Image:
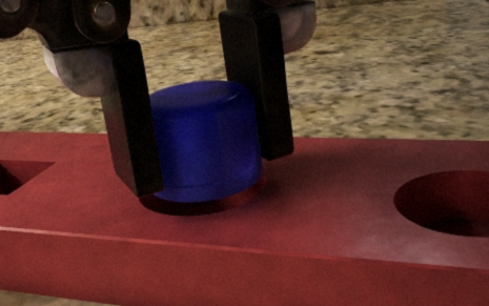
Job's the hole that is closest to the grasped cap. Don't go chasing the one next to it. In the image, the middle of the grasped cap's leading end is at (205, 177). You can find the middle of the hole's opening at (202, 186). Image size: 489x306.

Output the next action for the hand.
It's lined up and straight, so slide it straight in.
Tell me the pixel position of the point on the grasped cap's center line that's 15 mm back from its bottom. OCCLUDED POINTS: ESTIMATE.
(197, 124)
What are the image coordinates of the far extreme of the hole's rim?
(199, 162)
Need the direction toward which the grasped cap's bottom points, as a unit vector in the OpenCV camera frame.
[0.13, 0.92, 0.37]
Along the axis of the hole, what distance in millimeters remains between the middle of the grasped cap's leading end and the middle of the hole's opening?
3 mm
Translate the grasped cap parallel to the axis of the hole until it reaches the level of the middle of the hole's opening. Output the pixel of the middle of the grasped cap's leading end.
(207, 187)
